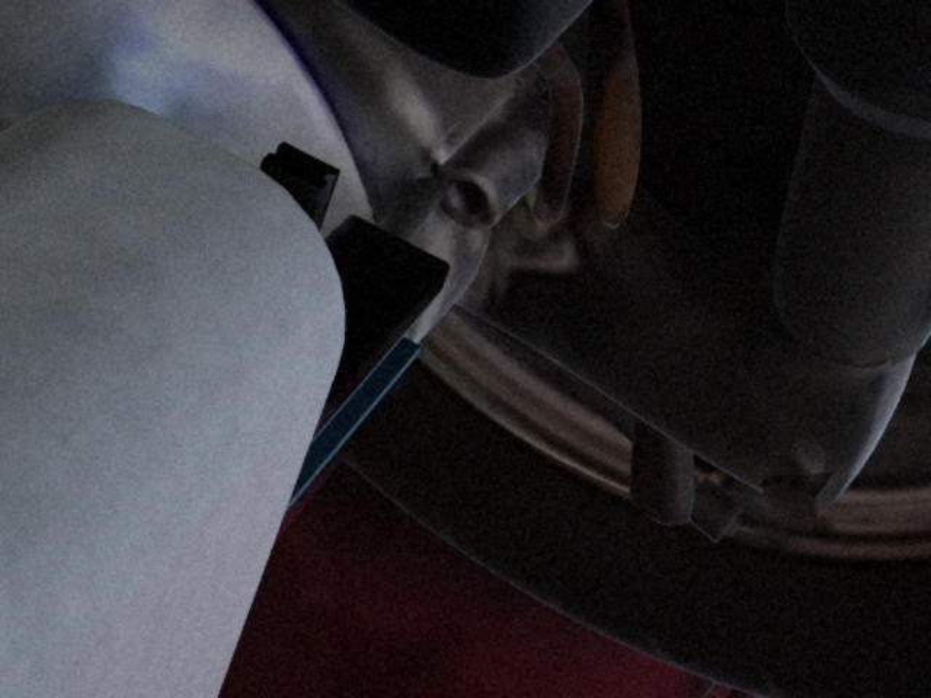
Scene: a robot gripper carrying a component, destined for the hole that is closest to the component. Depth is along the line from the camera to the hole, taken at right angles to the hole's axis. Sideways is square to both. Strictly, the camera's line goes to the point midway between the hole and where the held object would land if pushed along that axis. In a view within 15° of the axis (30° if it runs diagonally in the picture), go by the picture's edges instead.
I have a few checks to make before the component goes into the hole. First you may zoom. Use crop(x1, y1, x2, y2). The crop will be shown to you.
crop(340, 130, 540, 330)
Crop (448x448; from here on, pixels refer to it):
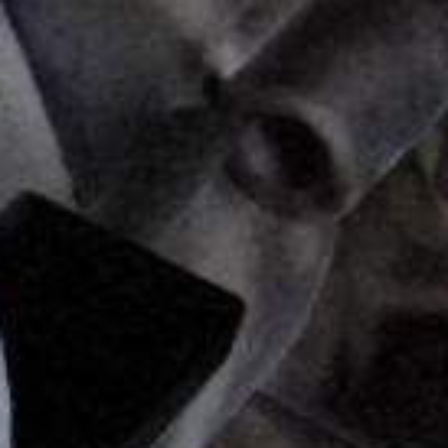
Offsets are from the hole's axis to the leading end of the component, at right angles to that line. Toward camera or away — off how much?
2 mm away from the camera.
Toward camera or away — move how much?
2 mm toward the camera.
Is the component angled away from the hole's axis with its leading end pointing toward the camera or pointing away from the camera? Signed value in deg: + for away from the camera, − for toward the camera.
16
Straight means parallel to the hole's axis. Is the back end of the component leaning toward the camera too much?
Yes
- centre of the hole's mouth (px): (278, 154)
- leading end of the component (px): (198, 134)
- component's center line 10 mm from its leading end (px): (155, 188)
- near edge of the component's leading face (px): (219, 112)
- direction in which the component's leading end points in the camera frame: [0.34, -0.50, 0.80]
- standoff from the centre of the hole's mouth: 3 mm
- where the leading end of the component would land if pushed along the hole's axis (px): (219, 113)
